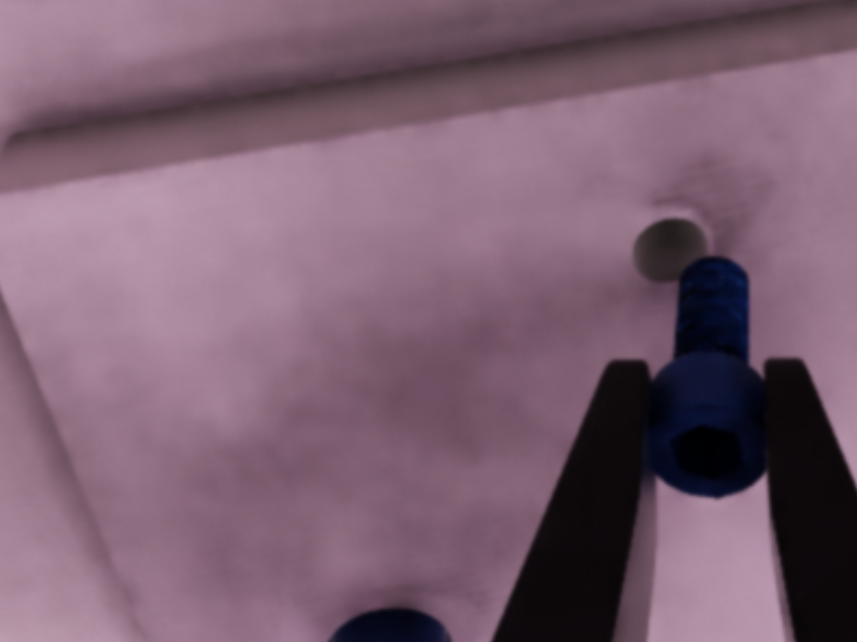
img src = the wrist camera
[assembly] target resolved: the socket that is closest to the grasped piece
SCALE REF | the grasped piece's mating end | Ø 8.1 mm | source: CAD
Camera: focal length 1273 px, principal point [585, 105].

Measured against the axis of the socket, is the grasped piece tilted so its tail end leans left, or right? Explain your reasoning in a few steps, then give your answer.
Leading end at [713, 281]
20 mm back along its center line: [709, 397]
If it were straight, that would be at [760, 394]
The difference has a component of 48.1 px left
At about 9.6 px/mm, that's 48.1 / 9.6 = 5.0 mm
Its tail end leans asin(5.0 / 20) = 14° that way, so its leading end points right
Final answer: left

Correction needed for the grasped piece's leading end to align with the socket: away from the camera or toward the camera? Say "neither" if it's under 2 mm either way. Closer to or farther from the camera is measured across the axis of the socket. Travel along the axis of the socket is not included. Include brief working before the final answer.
Leading end at [713, 281], socket at [670, 251]
Gap along the axis ≈ 3.6 mm
Pushed straight in, it lands at [706, 264]
Its miss has a component of 25.4 px away from the camera
Scale that way ≈ 6.7 px/mm
Offset = 25.4 / 6.7 = 3.8 mm
Final answer: toward
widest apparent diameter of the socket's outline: 76 px
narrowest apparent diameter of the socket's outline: 60 px
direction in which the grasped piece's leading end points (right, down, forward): [0.11, -0.48, 0.87]
